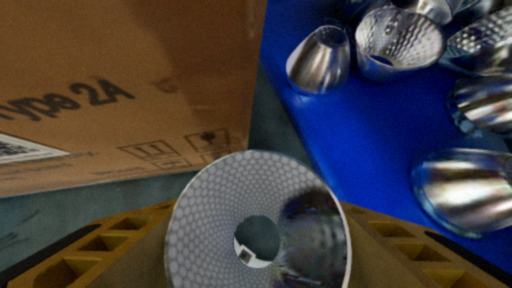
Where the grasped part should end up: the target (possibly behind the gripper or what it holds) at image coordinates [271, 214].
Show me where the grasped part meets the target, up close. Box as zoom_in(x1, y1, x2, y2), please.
zoom_in(110, 38, 360, 288)
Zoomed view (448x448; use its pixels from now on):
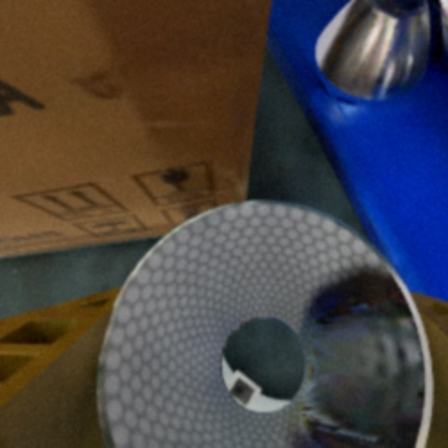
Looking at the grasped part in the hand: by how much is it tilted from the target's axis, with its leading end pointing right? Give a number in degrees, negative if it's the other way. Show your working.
Leading end at (263, 361)
30 mm back along its center line: (264, 345)
If it were straight, that would be at (270, 375)
The difference has a component of 5.7 px left
At about 3.73 px/mm, that's 5.7 / 3.73 = 1.5 mm
Its tail end leans asin(1.5 / 30) = 3° that way, so its leading end points right
So: 3
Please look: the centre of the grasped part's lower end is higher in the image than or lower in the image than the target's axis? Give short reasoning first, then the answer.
Leading end at (263, 361), target at (288, 316)
Gap along the axis ≈ 38.3 mm
Pushed straight in, it lands at (258, 351)
Its miss has a component of 35.5 px down in the image
Scale that way ≈ 2.34 px/mm
Offset = 35.5 / 2.34 = 15.2 mm
So: Lower
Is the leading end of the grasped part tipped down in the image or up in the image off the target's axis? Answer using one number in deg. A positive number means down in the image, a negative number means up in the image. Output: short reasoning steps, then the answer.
Leading end at (263, 361)
30 mm back along its center line: (264, 345)
If it were straight, that would be at (270, 375)
The difference has a component of 29.2 px up in the image
At about 4.2 px/mm, that's 29.2 / 4.2 = 7.0 mm
Its tail end leans asin(7.0 / 30) = 13° that way, so its leading end points down in the image
So: 13
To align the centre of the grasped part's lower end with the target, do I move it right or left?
Right
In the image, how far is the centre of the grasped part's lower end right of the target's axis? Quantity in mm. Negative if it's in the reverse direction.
-14.2
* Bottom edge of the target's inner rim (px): (291, 405)
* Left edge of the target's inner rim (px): (211, 316)
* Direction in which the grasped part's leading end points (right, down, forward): [0.00, 0.58, 0.82]
